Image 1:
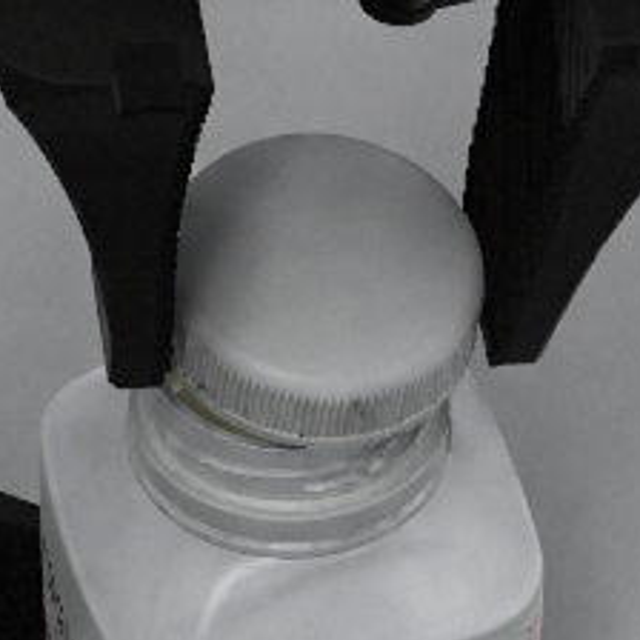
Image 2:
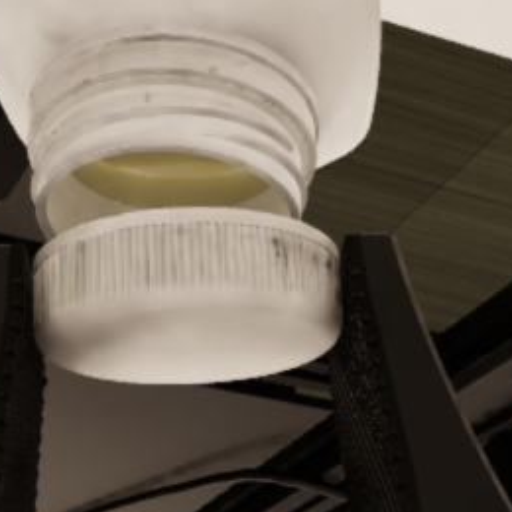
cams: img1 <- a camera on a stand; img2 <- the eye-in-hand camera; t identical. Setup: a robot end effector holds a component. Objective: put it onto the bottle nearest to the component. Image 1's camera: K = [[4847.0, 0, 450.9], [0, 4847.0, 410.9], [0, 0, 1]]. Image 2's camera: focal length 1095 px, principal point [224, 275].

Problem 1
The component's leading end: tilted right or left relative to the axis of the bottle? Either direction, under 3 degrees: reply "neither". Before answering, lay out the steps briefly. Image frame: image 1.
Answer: Leading end at [313, 312]
10 mm back along its center line: [323, 264]
If it were straight, that would be at [314, 253]
The difference has a component of 8.5 px right
At about 8.38 px/mm, that's 8.5 / 8.38 = 1.0 mm
Its rear end leans asin(1.0 / 10) = 6° that way, so its leading end points left
=> left

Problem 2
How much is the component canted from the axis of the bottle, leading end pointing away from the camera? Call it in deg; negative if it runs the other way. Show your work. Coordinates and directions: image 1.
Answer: Leading end at [313, 312]
10 mm back along its center line: [323, 264]
If it were straight, that would be at [314, 253]
The difference has a component of 9.3 px toward the camera
At about 5.94 px/mm, that's 9.3 / 5.94 = 1.6 mm
Its rear end leans asin(1.6 / 10) = 9° that way, so its leading end points away from the camera
=> 9
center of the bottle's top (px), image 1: [290, 343]
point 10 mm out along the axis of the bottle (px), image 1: [291, 285]
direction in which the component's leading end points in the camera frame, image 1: [-0.13, 0.55, 0.82]
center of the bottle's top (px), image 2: [168, 223]
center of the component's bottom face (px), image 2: [186, 265]
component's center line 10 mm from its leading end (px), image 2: [189, 338]
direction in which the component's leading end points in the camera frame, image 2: [-0.04, -0.94, 0.33]
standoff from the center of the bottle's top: 5.8 mm
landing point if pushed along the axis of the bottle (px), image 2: [188, 227]
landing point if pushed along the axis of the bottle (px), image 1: [313, 345]

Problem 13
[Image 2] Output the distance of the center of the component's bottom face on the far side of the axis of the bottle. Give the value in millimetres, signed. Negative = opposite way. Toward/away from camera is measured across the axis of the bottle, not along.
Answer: 0.6

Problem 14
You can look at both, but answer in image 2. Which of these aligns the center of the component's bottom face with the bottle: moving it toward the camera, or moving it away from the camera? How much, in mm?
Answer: toward, 0.6 mm
